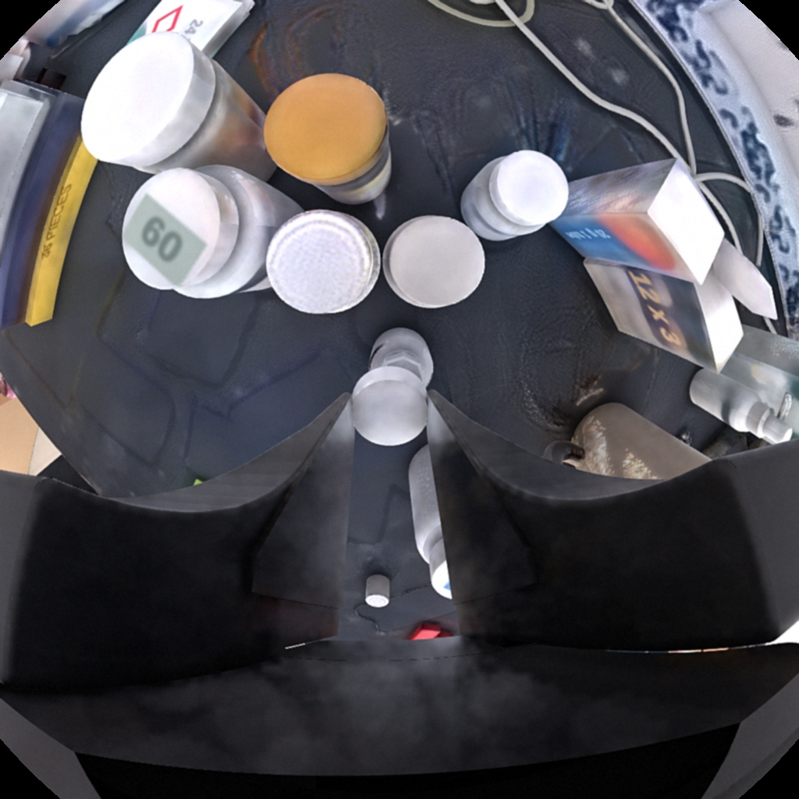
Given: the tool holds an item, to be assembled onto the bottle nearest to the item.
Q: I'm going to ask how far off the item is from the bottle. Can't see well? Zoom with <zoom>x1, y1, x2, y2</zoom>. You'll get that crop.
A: <zoom>310, 280, 470, 440</zoom>
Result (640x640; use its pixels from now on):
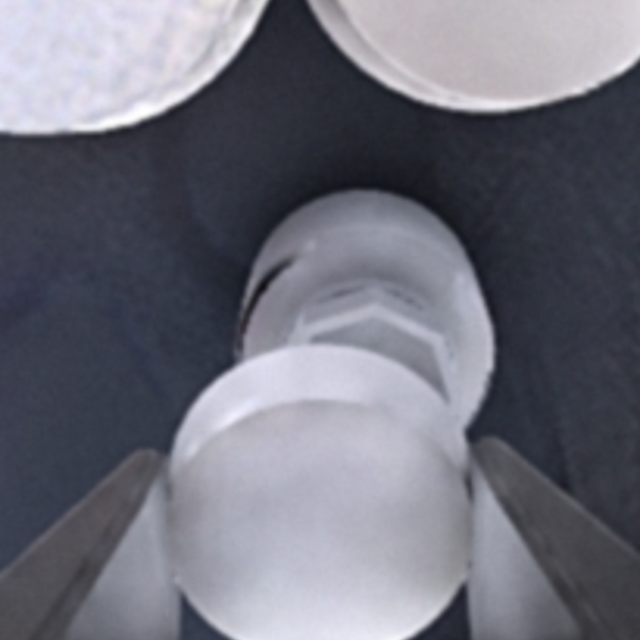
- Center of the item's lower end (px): (320, 473)
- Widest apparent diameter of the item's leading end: 296 px
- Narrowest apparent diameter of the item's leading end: 256 px
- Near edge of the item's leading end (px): (313, 337)
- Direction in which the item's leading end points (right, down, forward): [-0.03, -0.51, 0.86]
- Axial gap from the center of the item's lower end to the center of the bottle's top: 34 mm
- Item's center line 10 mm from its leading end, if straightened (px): (320, 519)
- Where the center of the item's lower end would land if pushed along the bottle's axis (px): (320, 356)
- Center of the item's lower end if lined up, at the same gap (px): (378, 522)
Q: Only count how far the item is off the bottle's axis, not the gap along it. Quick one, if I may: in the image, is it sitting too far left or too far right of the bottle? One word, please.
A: left
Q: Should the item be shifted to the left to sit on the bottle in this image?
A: No
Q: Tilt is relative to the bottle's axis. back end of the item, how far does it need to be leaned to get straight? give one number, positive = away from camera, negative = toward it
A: -8°
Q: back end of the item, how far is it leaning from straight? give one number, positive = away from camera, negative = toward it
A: +8°
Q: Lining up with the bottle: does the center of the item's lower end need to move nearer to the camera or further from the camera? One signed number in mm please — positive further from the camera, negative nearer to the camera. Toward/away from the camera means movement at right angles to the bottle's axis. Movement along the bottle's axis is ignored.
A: 5
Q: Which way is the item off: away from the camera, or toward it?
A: toward
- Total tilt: 8°
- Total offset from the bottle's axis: 7 mm
